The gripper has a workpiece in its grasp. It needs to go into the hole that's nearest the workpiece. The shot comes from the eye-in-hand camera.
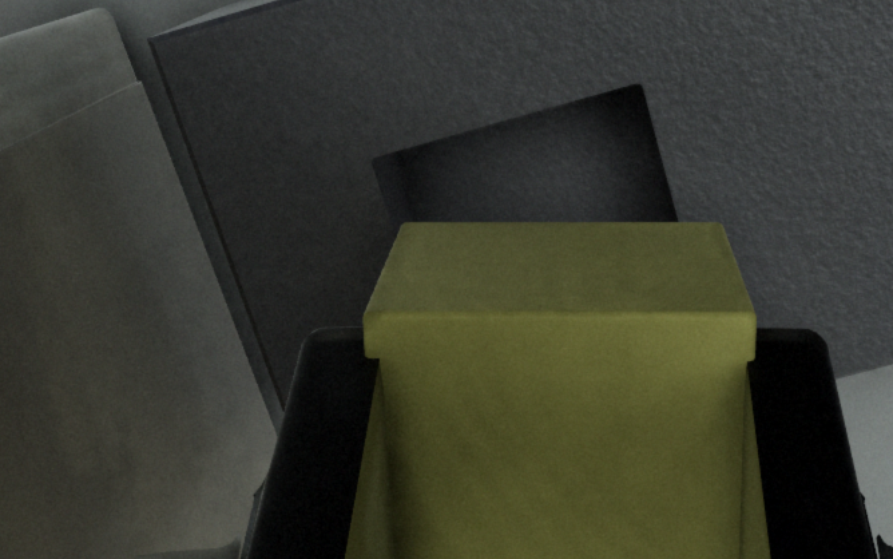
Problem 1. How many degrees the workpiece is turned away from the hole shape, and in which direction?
16° clockwise

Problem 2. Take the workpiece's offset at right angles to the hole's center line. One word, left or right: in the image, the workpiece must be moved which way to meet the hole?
left

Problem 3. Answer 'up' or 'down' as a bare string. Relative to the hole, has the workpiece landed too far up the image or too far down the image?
down

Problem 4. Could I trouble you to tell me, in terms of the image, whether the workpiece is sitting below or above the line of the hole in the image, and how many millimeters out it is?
Below, 3.8 mm
